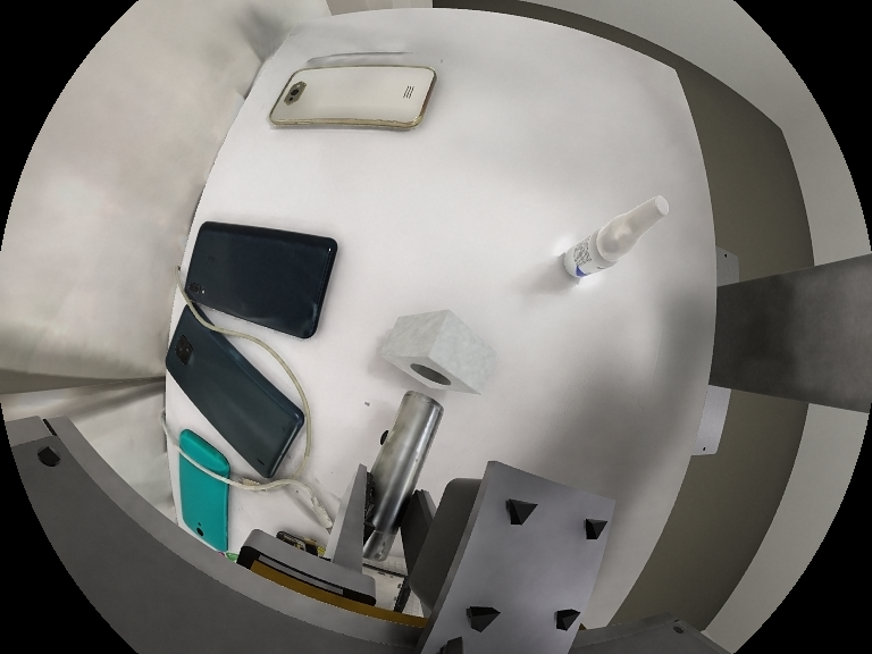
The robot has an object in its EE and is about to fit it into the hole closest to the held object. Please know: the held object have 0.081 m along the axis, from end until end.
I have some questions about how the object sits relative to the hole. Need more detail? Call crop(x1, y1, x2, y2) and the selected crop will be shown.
crop(310, 340, 520, 550)
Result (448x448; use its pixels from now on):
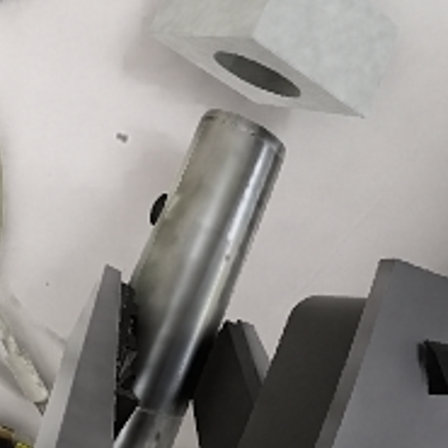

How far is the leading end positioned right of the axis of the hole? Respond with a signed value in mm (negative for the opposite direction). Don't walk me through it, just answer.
3

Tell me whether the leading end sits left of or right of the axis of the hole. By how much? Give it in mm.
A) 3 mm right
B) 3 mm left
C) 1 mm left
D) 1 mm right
A

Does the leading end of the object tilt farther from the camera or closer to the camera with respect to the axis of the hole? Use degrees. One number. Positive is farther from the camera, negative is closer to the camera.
10

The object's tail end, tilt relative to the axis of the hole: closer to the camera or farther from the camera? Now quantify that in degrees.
10° closer

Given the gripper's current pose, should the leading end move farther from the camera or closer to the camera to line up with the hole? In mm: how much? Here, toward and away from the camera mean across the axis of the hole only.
Hard to tell from this view: probably between 2 mm closer and 8 mm farther. I'd look again from closer, or from another side.

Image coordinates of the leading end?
(245, 134)

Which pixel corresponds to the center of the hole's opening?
(257, 75)

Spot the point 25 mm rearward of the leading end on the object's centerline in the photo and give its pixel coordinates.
(204, 228)

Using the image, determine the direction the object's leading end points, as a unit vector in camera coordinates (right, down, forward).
[0.36, -0.76, 0.54]

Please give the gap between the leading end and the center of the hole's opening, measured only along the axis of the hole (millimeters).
14

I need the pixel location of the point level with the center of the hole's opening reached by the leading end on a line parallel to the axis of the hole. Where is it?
(268, 80)
